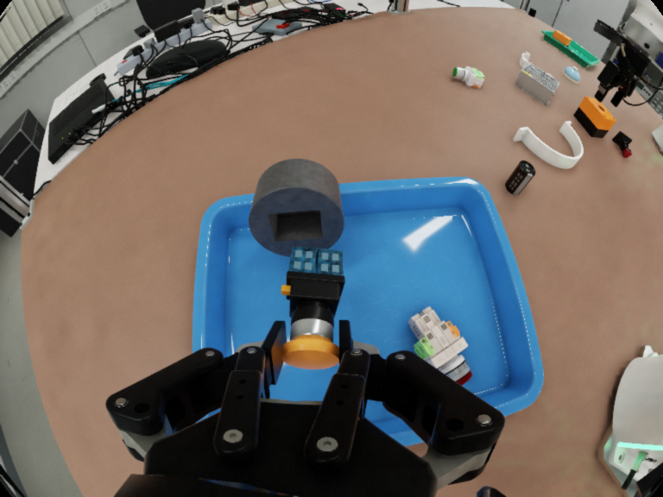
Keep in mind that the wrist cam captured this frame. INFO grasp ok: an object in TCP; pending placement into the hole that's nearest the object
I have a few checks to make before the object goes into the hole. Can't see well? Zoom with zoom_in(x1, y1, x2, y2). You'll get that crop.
zoom_in(200, 160, 410, 370)
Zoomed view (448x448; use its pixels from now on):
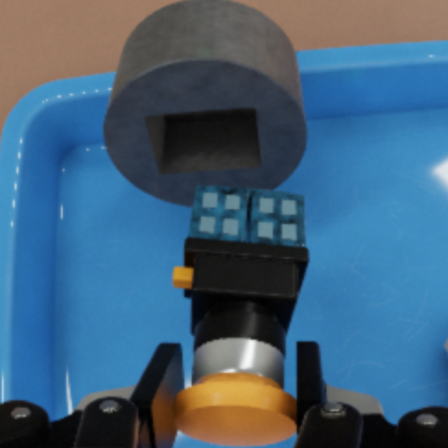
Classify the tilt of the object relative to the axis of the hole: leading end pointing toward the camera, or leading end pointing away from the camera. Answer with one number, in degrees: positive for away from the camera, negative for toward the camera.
0
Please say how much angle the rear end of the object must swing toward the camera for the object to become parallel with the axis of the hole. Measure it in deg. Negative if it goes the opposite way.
0
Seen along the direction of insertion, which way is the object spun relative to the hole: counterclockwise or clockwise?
It's spun clockwise.
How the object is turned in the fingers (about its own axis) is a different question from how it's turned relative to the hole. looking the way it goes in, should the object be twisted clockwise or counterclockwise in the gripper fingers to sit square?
counterclockwise
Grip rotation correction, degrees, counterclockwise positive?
+9°
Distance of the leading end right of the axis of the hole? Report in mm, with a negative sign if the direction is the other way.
15.3
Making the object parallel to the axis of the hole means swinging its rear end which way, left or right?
Right
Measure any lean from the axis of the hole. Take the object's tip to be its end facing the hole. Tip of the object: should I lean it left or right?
Left.
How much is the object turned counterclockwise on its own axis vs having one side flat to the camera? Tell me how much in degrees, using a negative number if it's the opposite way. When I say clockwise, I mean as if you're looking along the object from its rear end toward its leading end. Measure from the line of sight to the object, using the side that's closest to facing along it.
-3
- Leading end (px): (247, 203)
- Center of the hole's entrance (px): (204, 142)
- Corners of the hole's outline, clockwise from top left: (143, 116), (255, 107), (261, 167), (159, 174)
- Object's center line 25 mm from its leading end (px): (244, 264)
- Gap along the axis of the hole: 29.9 mm
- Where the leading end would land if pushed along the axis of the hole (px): (246, 142)
